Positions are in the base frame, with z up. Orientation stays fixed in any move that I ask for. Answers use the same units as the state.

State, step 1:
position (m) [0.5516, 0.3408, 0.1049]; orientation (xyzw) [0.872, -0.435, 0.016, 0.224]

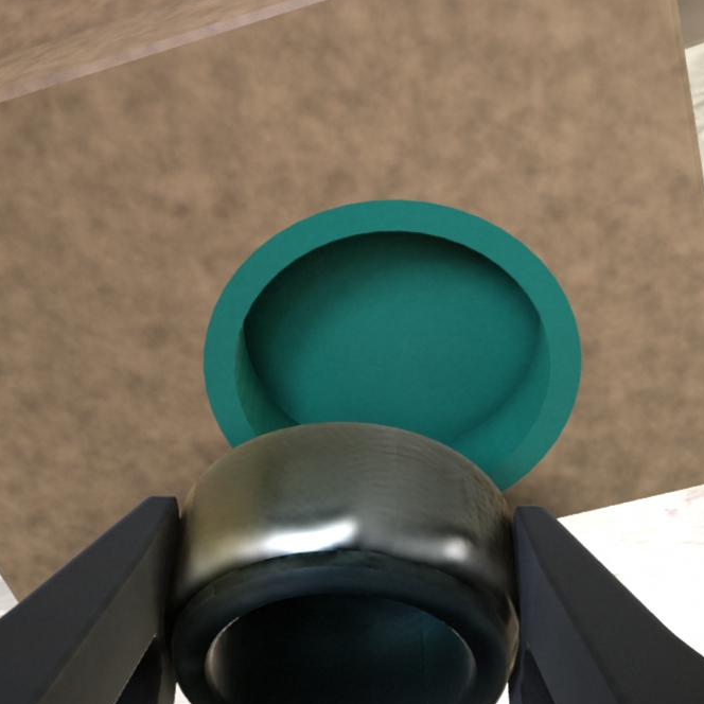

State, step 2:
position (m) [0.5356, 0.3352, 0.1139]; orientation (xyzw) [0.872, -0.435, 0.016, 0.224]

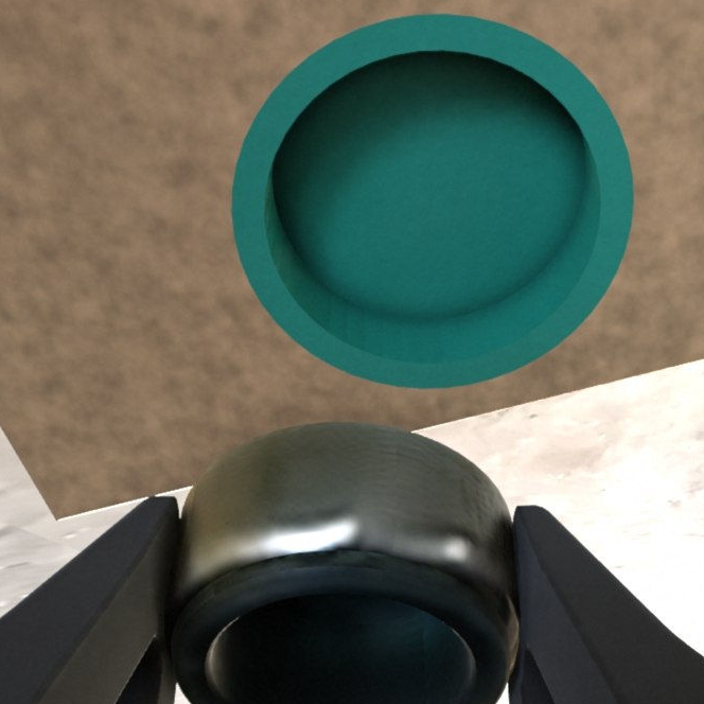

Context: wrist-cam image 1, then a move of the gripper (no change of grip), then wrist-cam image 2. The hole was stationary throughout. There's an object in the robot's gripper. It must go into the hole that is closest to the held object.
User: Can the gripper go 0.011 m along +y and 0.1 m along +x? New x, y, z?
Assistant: [0.6356, 0.3462, 0.1139]
